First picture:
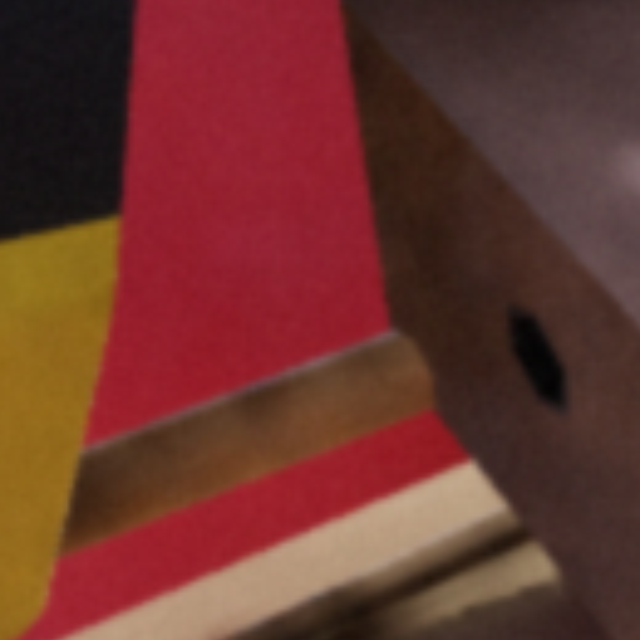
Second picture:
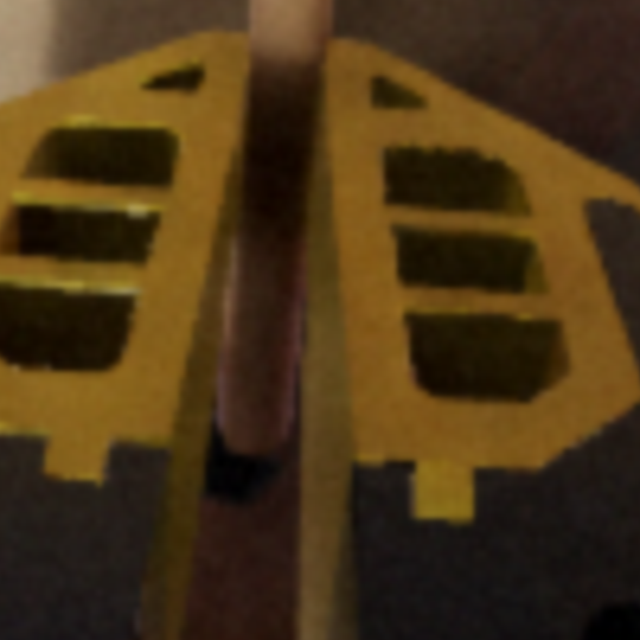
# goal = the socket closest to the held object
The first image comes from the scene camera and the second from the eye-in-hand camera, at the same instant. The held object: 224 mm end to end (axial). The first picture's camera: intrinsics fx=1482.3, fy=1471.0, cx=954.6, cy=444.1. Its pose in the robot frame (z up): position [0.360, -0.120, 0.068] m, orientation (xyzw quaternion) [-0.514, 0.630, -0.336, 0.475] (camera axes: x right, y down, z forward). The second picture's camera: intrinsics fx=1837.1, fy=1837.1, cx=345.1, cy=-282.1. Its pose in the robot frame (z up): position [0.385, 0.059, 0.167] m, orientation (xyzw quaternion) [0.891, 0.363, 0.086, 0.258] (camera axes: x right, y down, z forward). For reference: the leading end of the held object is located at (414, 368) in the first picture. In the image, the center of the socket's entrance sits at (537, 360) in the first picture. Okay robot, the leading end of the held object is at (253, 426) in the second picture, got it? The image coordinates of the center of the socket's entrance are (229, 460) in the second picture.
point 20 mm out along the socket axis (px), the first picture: (325, 446)
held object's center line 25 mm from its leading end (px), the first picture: (118, 484)
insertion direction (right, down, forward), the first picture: [0.75, -0.40, 0.53]
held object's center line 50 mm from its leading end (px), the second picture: (287, 62)
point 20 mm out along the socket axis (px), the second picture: (243, 335)
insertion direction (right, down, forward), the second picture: [-0.10, 0.85, 0.52]
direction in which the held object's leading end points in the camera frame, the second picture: [-0.09, 0.85, 0.52]
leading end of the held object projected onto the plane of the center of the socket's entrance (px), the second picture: (245, 487)
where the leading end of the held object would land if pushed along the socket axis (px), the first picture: (518, 328)
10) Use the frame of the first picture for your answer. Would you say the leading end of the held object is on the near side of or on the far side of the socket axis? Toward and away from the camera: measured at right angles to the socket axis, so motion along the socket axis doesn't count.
far side
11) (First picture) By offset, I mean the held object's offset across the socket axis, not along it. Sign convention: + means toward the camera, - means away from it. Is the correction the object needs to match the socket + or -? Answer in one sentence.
The correction is +.
